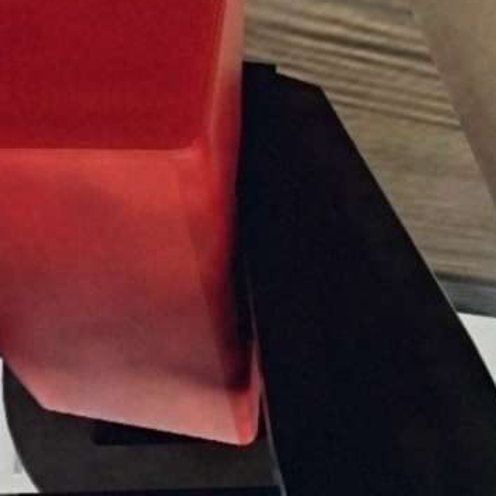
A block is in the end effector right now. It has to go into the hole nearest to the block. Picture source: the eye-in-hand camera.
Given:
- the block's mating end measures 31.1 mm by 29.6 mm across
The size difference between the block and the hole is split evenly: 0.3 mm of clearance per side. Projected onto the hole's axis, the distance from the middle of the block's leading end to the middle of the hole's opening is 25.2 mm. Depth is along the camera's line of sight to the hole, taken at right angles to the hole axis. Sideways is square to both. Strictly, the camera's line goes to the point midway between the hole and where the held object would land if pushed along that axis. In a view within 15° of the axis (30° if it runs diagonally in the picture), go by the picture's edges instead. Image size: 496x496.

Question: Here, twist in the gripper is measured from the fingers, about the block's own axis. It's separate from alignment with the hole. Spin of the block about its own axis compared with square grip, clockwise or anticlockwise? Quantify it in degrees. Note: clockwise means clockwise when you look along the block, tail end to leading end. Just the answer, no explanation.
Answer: Clockwise, 13 degrees
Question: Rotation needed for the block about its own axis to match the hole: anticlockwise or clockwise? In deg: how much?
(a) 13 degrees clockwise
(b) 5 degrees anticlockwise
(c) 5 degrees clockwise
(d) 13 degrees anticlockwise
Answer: d
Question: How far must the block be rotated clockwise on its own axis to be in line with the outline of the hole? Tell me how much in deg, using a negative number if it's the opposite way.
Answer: -13
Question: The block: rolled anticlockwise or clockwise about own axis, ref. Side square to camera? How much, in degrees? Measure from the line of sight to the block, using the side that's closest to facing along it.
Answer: Clockwise, 29 degrees
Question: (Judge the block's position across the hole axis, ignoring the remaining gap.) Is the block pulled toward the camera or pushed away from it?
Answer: pulled
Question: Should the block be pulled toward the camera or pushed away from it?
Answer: pushed
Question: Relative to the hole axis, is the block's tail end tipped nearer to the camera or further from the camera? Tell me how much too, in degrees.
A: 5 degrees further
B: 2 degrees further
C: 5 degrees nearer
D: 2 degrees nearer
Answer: A
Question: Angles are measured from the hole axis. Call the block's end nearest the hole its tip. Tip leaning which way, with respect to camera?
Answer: Toward the camera.
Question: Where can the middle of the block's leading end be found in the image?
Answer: [156, 329]
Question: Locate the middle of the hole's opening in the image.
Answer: [168, 355]
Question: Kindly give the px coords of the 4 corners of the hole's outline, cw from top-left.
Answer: [84, 288], [242, 271], [271, 438], [87, 446]
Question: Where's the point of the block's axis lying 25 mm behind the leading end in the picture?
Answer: [121, 242]
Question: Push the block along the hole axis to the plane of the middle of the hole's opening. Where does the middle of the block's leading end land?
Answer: [178, 374]
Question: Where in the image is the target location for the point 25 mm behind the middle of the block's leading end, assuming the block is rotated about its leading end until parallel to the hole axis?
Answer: [122, 260]
